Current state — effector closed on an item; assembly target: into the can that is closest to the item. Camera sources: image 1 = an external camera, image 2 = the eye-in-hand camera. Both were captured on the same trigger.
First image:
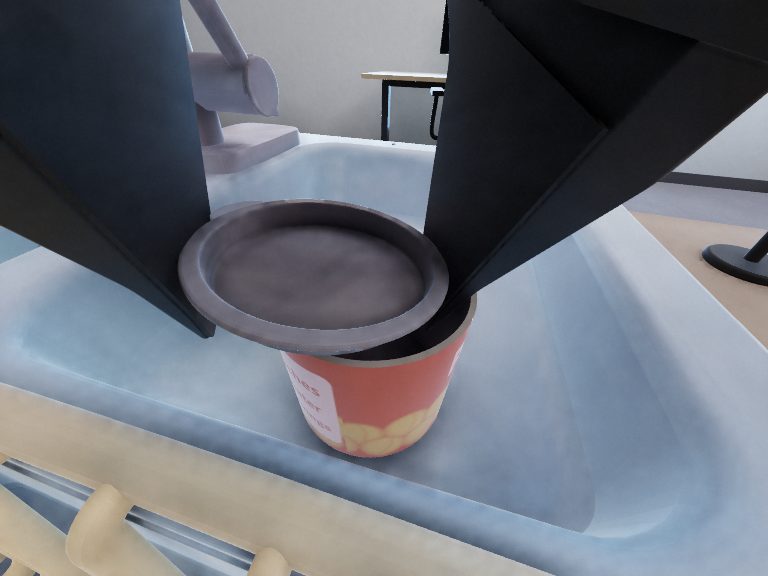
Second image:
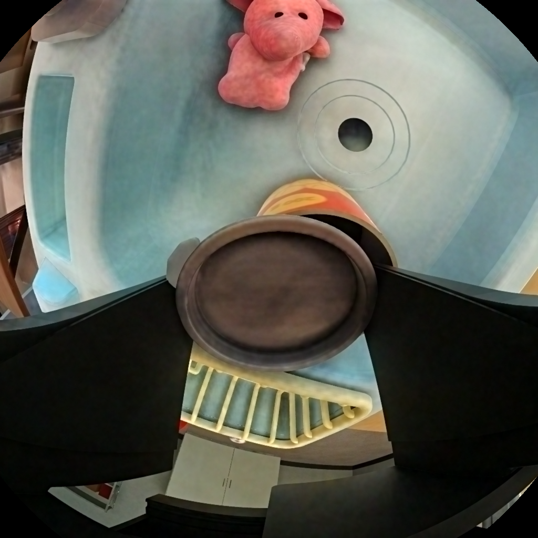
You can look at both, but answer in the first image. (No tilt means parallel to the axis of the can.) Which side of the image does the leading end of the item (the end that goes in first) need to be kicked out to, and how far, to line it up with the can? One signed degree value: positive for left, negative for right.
-8°

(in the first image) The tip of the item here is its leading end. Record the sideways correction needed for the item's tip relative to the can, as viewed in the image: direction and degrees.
Right, 8°

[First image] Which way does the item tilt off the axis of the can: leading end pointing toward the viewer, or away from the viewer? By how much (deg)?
toward, 1°

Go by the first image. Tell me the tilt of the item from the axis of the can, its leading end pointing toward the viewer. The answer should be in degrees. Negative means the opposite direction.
1
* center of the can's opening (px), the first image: (372, 280)
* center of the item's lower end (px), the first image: (326, 273)
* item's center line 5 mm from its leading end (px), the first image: (327, 258)
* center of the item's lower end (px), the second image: (276, 300)
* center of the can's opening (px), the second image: (314, 292)
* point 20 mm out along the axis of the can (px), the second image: (316, 335)
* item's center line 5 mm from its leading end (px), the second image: (277, 309)
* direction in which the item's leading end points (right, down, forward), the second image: [-0.02, -0.54, 0.84]
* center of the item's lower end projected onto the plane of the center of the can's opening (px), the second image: (278, 292)
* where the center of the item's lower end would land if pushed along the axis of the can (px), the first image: (328, 285)

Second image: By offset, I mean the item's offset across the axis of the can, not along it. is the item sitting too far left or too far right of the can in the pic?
too far left
